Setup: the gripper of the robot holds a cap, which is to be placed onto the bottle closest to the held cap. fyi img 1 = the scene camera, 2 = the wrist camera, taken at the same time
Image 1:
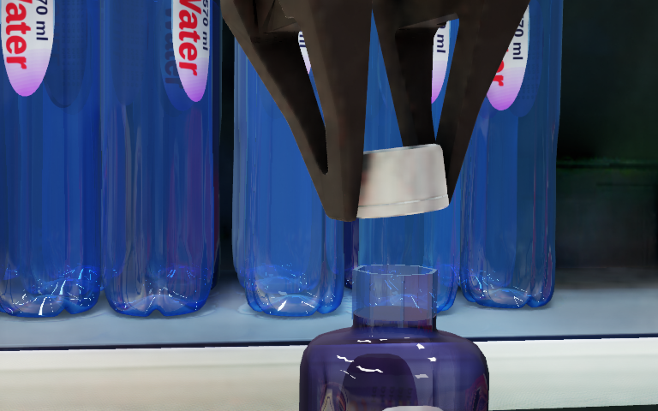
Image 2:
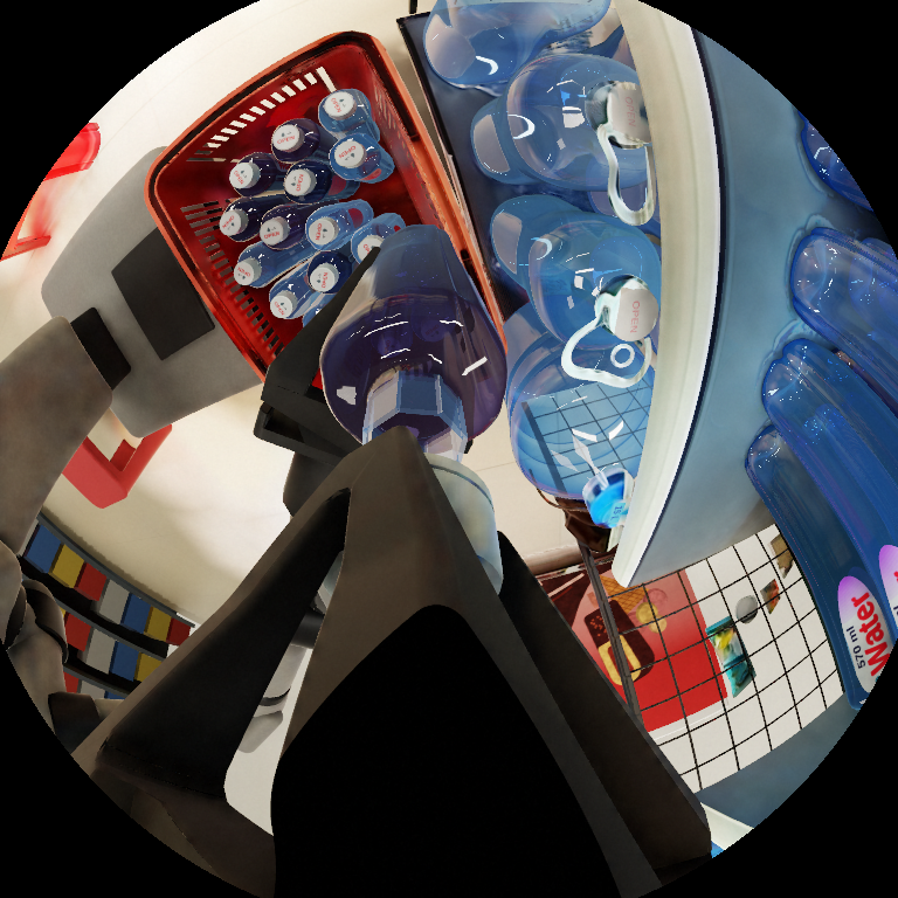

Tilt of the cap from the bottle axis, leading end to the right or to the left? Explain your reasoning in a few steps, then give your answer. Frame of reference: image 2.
Leading end at (414, 511)
10 mm back along its center line: (412, 550)
If it were straight, that would be at (415, 554)
The difference has a component of 2.4 px to the left
At about 5.32 px/mm, that's 2.4 / 5.32 = 0.5 mm
Its tail end leans asin(0.5 / 10) = 3° that way, so its leading end points to the right
Answer: Right
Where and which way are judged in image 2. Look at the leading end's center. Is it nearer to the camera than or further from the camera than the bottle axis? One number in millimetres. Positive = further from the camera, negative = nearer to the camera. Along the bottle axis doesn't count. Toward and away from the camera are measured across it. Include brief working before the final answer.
Image 2: leading end at (414, 511), bottle at (413, 449)
Image 1: leading end at (397, 211), bottle at (395, 269)
Let g be the gap along the axis, d the offset away from image 2's camera, and s the offset to the right in image 2
s ≈ 0.3 mm
In image 2 it looks 12.8 mm out along the axis: 0.7 g + 0.72 d = 12.8
In image 1 it looks 18.0 mm out along the axis: 0.99 g - 0.01 d + 0.13 s = 18.0
Solving: g = 18.1 mm, d = 0.1 mm
Answer: 0.1
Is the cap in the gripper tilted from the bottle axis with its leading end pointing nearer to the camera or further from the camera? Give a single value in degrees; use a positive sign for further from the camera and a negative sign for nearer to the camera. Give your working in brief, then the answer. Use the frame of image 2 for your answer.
Leading end at (414, 511)
10 mm back along its center line: (412, 550)
If it were straight, that would be at (415, 554)
The difference has a component of 3.0 px nearer to the camera
At about 2.49 px/mm, that's 3.0 / 2.49 = 1.2 mm
Its tail end leans asin(1.2 / 10) = 7° that way, so its leading end points further from the camera
Answer: 7
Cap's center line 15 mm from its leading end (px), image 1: (391, 163)
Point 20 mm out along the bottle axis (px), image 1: (396, 205)
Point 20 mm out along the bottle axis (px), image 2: (413, 518)
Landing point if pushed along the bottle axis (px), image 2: (414, 450)
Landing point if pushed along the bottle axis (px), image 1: (396, 269)
